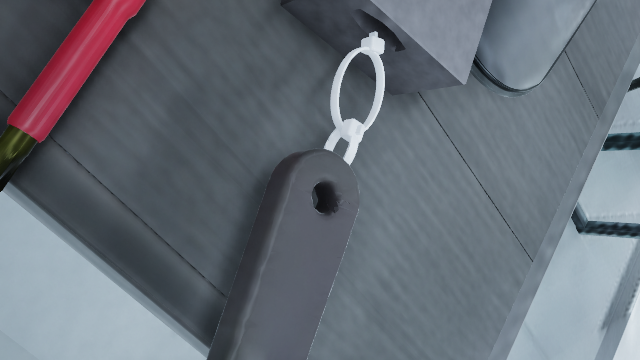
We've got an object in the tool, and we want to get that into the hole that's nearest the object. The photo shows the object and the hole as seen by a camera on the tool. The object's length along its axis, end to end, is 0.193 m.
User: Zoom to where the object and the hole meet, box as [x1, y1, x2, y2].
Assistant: [250, 0, 500, 250]
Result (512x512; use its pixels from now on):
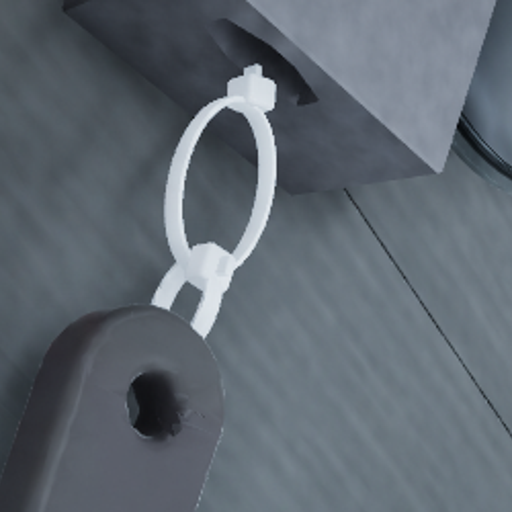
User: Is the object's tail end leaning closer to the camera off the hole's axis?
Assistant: Yes
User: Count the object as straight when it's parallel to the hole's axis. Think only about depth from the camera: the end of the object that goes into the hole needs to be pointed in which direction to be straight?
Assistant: Toward the camera
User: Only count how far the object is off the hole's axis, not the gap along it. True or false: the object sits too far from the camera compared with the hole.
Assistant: True
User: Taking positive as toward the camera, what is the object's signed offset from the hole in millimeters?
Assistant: -1.8 mm
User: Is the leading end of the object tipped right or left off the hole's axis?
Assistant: Left
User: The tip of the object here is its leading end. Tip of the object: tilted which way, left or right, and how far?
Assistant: 2° to the left
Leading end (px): (259, 71)
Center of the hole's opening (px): (262, 63)
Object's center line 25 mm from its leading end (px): (201, 246)
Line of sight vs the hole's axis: 60°
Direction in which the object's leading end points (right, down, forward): [0.31, -0.90, 0.30]
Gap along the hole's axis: 0.1 mm
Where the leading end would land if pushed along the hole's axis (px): (259, 70)
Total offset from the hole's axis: 1.8 mm
